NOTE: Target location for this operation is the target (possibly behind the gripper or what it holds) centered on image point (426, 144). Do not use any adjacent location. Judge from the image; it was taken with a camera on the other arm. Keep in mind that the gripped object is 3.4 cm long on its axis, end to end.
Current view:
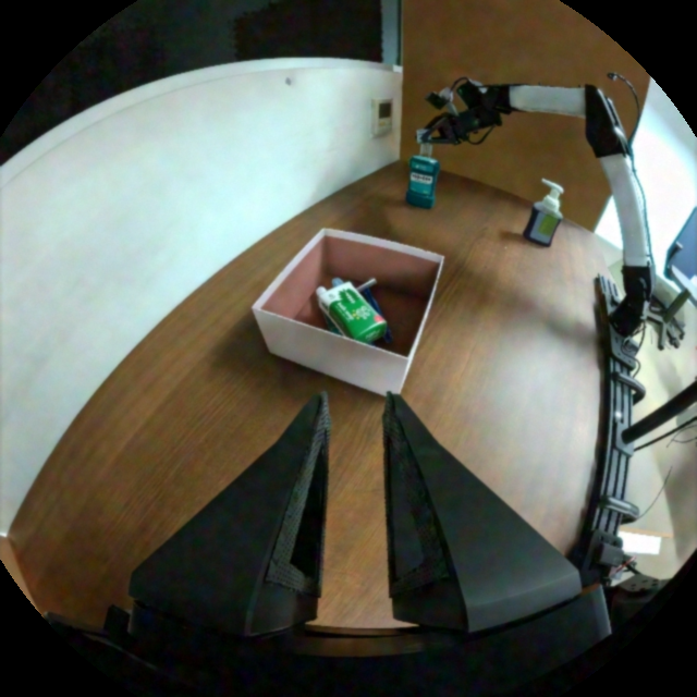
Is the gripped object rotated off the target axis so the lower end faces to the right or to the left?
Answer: Right
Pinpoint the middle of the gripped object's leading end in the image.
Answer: (424, 142)
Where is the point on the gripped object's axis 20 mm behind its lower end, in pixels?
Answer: (423, 135)
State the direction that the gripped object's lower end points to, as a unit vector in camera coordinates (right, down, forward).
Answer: [0.17, 0.61, 0.77]
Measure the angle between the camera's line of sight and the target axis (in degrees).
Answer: 78
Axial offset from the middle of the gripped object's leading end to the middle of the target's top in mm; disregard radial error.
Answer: Unclear at this size: probably 0 to 67 mm. A closer look would help.
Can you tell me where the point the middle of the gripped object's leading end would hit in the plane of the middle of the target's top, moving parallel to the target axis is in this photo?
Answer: (424, 144)
